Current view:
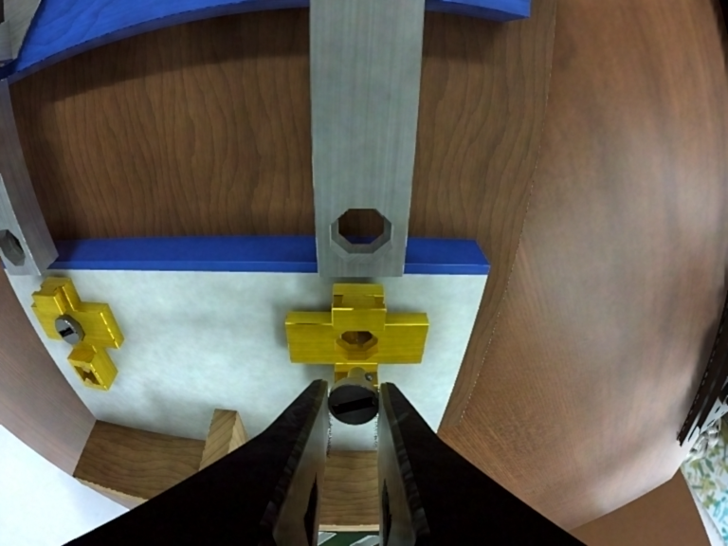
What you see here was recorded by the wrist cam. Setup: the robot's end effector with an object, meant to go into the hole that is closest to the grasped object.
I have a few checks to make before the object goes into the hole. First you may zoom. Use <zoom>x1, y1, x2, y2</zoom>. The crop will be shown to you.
<zoom>270, 320, 450, 500</zoom>
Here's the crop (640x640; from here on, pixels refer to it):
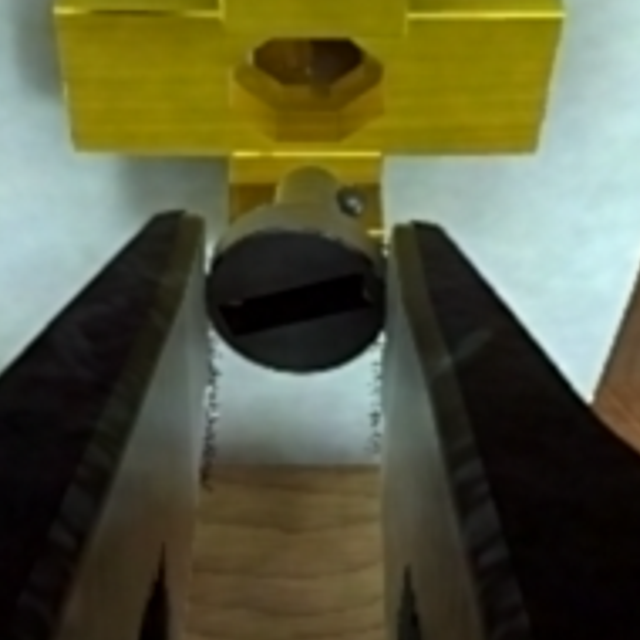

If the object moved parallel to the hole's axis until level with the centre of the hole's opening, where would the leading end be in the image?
(309, 90)

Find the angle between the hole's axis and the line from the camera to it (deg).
46

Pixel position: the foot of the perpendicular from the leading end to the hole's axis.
(310, 187)

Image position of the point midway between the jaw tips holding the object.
(298, 274)

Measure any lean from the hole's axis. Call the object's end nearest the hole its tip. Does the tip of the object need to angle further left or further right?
Further left

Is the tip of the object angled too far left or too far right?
Too far right

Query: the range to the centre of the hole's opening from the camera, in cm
12.2 cm

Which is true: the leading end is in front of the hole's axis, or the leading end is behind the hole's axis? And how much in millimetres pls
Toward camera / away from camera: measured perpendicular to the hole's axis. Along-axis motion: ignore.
0 mm

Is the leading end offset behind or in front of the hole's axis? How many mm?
0 mm

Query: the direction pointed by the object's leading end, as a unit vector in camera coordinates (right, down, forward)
[0.05, -0.25, 0.97]

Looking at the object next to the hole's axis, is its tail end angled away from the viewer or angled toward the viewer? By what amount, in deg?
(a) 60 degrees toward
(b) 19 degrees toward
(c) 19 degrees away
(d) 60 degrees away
b

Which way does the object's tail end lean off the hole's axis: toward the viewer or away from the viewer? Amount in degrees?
19 degrees toward

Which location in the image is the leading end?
(311, 186)

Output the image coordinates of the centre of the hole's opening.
(308, 91)

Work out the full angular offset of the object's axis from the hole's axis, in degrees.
20
